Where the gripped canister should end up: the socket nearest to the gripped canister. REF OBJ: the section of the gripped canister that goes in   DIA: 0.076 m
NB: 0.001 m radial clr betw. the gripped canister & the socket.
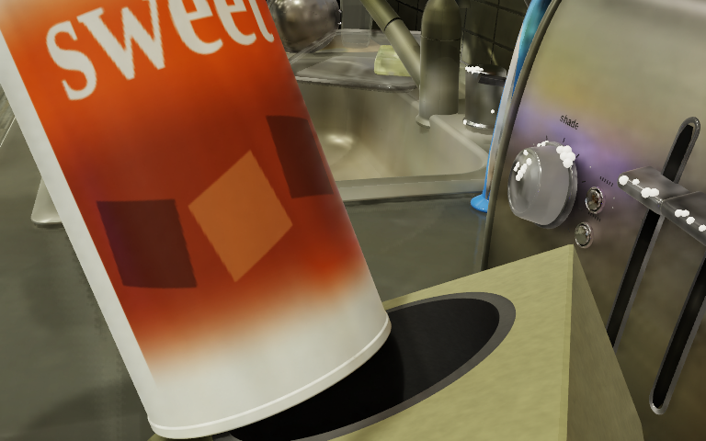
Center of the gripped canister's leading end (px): [273, 368]
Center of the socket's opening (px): [361, 361]
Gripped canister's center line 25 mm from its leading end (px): [242, 292]
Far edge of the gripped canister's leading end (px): [266, 338]
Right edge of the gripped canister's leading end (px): [388, 319]
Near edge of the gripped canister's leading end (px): [282, 412]
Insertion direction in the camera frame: [0.38, 0.92, 0.11]
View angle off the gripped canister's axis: 74 deg
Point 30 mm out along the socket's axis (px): [318, 260]
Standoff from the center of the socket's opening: 1.8 mm
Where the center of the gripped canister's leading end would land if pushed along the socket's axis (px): [275, 373]

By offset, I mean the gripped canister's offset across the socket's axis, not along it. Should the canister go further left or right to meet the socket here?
right

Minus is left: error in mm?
-23.7 mm

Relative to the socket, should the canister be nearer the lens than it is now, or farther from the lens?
Nearer

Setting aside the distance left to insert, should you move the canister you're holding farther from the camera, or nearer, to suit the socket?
Nearer

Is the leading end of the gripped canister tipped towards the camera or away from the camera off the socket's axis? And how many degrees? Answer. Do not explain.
Away, 1 deg
